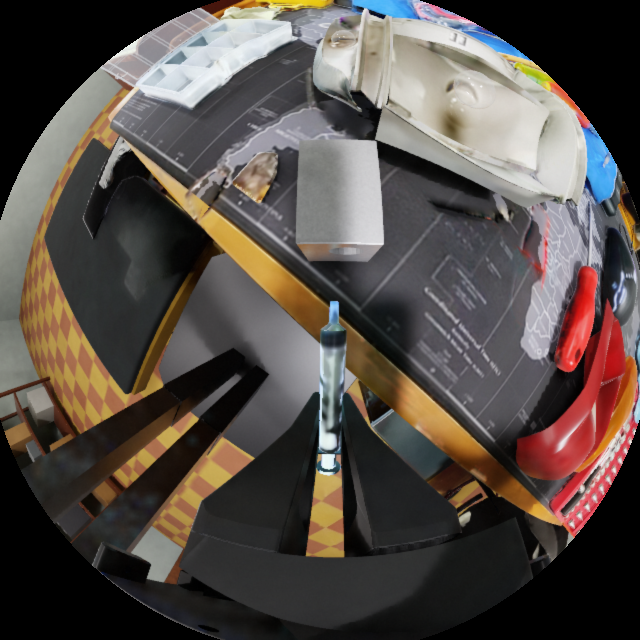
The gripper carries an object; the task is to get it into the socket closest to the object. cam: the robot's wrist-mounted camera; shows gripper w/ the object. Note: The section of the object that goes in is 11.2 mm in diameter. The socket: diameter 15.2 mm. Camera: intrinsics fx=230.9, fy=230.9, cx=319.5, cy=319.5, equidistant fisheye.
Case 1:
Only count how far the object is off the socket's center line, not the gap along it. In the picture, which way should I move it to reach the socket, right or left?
right
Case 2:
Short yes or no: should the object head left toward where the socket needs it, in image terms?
No
